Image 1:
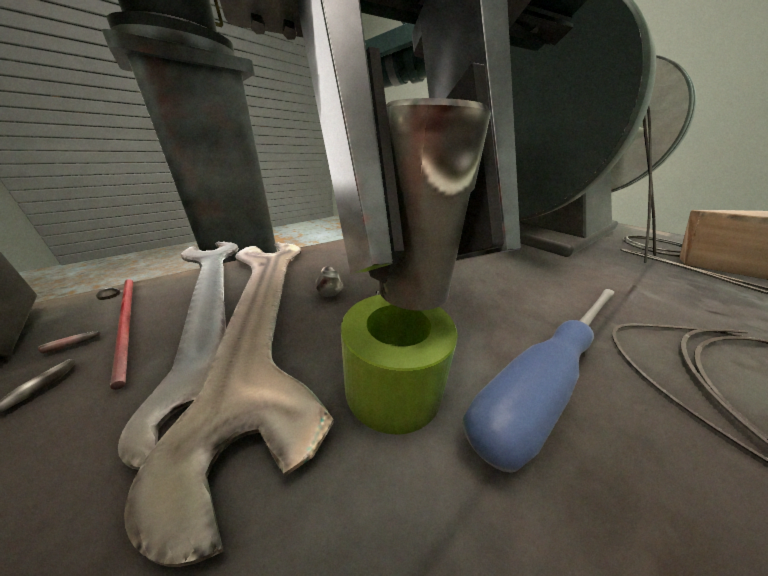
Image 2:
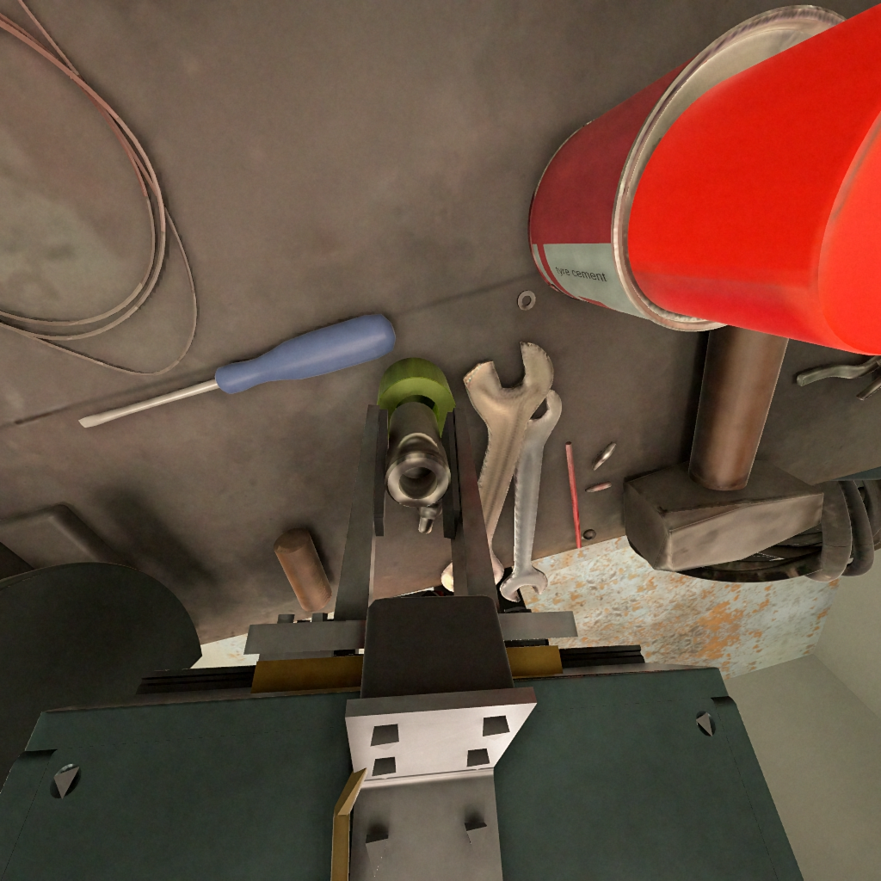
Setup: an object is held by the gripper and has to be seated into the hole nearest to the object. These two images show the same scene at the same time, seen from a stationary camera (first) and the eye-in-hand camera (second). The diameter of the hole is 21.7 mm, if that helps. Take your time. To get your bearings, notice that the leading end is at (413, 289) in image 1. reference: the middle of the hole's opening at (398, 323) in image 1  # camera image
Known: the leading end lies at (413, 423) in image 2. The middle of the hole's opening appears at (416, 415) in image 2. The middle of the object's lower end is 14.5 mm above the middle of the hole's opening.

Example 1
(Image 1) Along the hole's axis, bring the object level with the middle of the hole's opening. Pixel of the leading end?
(408, 327)
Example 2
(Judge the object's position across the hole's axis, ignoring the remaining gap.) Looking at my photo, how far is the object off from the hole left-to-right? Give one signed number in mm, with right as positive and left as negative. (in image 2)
-2 mm
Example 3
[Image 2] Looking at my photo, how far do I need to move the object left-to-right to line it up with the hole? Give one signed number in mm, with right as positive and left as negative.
+2 mm
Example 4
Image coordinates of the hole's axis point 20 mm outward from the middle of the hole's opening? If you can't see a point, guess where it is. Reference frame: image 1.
(403, 269)
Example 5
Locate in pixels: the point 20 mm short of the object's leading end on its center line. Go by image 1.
(421, 223)
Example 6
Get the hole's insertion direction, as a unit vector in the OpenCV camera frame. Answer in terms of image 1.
[-0.04, 0.86, 0.51]
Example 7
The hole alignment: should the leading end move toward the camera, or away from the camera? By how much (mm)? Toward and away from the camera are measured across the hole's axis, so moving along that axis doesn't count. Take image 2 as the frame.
3 mm away
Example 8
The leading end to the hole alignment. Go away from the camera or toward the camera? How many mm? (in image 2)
3 mm away
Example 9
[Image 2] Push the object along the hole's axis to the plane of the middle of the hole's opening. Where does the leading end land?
(412, 409)
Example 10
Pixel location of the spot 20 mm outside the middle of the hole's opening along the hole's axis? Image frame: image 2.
(419, 435)
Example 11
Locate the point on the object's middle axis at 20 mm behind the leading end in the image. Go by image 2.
(415, 446)
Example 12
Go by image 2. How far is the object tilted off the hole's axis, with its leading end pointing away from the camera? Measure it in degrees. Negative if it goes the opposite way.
0.6
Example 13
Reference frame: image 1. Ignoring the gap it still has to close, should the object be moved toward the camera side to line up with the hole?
No
